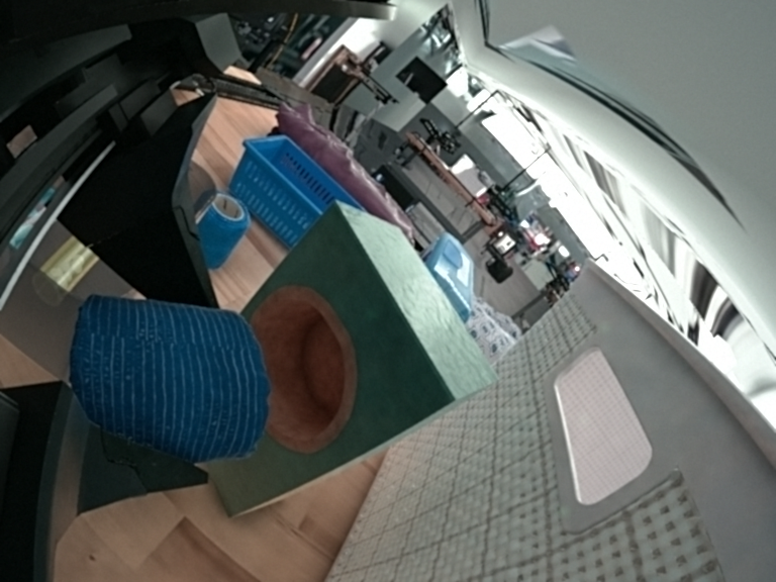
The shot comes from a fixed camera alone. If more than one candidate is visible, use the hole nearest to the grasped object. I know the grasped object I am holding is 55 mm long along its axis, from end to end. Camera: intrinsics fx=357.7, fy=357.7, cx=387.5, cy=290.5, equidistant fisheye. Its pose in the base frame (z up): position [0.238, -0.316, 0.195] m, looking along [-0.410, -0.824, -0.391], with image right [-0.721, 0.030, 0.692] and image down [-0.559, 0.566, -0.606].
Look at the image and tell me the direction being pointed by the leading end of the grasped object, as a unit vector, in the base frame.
[-0.87, -0.47, 0.14]

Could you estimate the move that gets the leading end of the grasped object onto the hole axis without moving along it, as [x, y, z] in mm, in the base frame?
[3.1, -4.0, 0.0]

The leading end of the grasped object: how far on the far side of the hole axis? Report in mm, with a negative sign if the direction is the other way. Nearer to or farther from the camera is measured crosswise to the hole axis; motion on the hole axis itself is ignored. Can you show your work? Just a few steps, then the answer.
Leading end at [241, 386], hole at [289, 369]
Gap along the axis ≈ 24.1 mm
Pushed straight in, it lands at [294, 380]
Its miss has a component of 3.6 px nearer to the camera
Scale that way ≈ 1.71 px/mm
Offset = 3.6 / 1.71 = 2.1 mm
Answer: -2.1

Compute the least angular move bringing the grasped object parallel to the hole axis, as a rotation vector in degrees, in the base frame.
[5, -6, 10]

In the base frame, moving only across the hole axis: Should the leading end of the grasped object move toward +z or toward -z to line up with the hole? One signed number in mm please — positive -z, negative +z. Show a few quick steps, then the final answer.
Move toward the bottom of the picture ≈ -4.6 mm, along [-0.56, 0.72, -0.42]
Move further from the camera ≈ 2.1 mm, along [0.26, -0.33, -0.91]
z: -4.6 × -0.42 + 2.1 × -0.91 = 0.0 mm
Answer: 0.0

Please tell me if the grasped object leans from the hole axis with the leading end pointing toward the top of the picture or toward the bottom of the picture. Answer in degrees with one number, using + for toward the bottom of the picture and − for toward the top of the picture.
5

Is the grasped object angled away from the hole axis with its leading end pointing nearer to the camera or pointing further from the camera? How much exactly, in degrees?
11 deg nearer

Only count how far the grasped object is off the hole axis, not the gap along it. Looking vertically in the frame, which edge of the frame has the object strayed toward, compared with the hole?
The bottom edge
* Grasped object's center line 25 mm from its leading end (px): [168, 383]
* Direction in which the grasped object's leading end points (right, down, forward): [0.71, 0.14, 0.69]
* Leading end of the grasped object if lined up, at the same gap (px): [236, 373]
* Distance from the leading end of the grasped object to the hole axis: 5.1 mm
